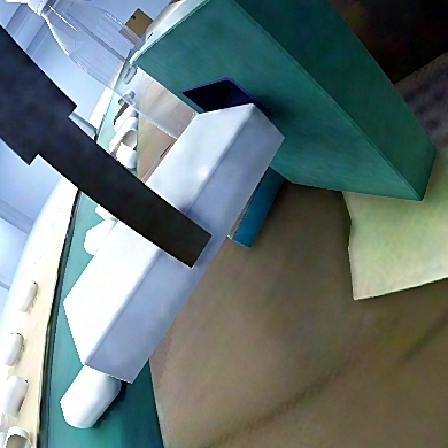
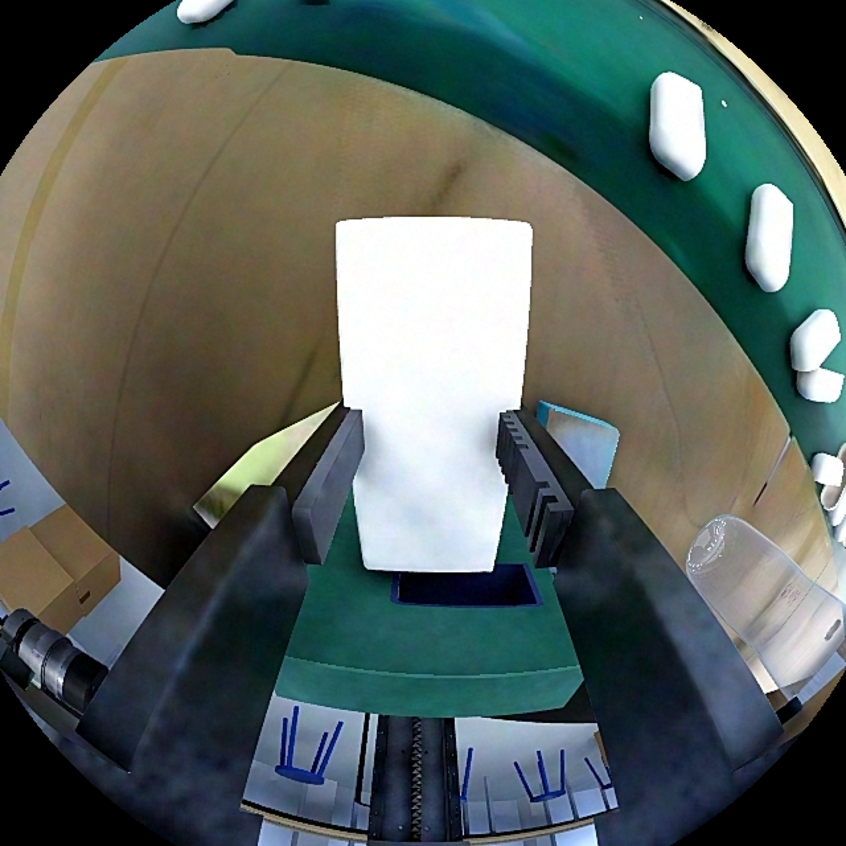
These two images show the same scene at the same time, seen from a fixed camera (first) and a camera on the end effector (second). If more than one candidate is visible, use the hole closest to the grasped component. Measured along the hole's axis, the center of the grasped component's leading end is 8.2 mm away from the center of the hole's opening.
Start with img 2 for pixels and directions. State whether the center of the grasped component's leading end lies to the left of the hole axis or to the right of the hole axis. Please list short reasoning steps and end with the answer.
Leading end at (428, 554), hole at (466, 583)
Gap along the axis ≈ 8.2 mm
Pushed straight in, it lands at (426, 571)
Its miss has a component of 41.0 px to the left
Scale that way ≈ 2.73 px/mm
Offset = 41.0 / 2.73 = 15.0 mm
Answer: left
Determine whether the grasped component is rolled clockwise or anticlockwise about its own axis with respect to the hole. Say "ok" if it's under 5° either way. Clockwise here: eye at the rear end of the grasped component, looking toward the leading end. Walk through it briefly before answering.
Across its leading end, its midline runs from (368, 553) to (489, 554)
Matched to the hole, that would run from (368, 553) to (489, 553)
So it's rolled about 1° clockwise
Answer: ok
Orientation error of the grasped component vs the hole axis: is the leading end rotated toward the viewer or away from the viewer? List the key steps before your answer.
If it were straight, the grasped component would be seen about 52° from end-on
It's seen about 45° from end-on
Its rear end leans 52 - 45 = 7° toward the viewer, so its leading end points away from the viewer
Answer: away
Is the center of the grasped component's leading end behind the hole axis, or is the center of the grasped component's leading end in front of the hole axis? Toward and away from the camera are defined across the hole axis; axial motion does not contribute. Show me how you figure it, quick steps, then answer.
Img 2: leading end at (428, 554), hole at (466, 583)
Img 1: leading end at (236, 122), hole at (220, 101)
Let g be the gap along the axis, d the offset away from img 2's camera, and s the offset to the right in img 2
s ≈ -15.0 mm
In img 2 it looks 7.5 mm out along the axis: 0.75 g + 0.66 d + 0.05 s = 7.5
In img 1 it looks 10.4 mm across the axis (right is positive): 0.86 d - 0.51 s = 10.4
Solving: g = 8.2 mm, d = 3.2 mm
Answer: behind
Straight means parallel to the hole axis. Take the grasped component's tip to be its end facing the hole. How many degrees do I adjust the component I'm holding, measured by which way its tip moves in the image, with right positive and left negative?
-4°
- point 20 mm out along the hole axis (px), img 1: (198, 138)
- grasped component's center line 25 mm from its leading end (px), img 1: (204, 170)
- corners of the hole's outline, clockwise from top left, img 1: (181, 92), (228, 79), (269, 113), (214, 118)
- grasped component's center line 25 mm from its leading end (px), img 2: (429, 499)
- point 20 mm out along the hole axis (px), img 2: (475, 539)
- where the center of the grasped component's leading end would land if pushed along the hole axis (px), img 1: (245, 106)
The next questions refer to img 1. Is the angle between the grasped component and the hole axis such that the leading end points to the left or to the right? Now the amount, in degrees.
5° right
